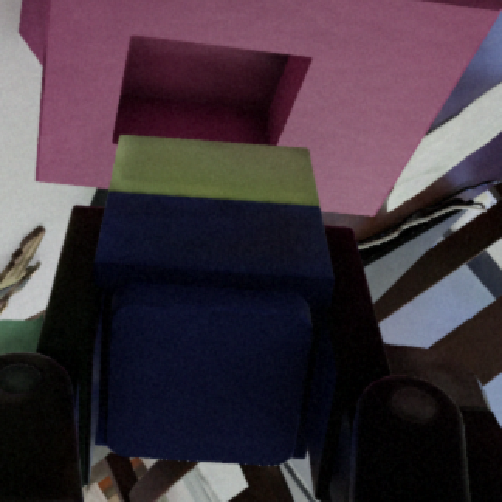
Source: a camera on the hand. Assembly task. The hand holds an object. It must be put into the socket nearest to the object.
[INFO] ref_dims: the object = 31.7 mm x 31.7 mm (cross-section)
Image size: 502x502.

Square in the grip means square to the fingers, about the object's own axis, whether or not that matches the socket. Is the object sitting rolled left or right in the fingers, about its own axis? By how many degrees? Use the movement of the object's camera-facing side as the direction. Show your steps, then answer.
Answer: Across its leading end, its midline runs from (116, 215) to (298, 228)
Square in the fingers, that would run from (116, 214) to (297, 229)
So it's rolled about 1° left
Final answer: left, 1°

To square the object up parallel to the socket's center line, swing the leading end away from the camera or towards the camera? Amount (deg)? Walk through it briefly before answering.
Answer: If it were straight, the object would be seen about 59° from end-on
It's seen about 31° from end-on
Its back end leans 59 - 31 = 28° towards the camera, so its leading end points away from the camera
Final answer: towards, 28°

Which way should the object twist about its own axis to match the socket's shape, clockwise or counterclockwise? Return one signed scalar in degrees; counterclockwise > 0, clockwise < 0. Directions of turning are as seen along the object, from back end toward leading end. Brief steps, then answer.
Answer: Across its leading end, its midline runs from (116, 215) to (298, 228)
Matched to the socket, that would run from (117, 207) to (296, 236)
So it's rolled about 6° counterclockwise
Final answer: -6
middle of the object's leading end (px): (207, 221)
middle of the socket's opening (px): (206, 103)
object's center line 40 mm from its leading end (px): (205, 371)
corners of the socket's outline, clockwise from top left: (130, 34), (313, 57), (270, 160), (111, 143)
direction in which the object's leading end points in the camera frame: [0.01, -0.44, 0.90]
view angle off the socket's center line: 52°
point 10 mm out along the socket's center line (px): (206, 145)
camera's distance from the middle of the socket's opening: 18.4 cm
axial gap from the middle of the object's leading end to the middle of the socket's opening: 26.3 mm
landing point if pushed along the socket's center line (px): (208, 103)
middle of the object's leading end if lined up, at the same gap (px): (205, 221)
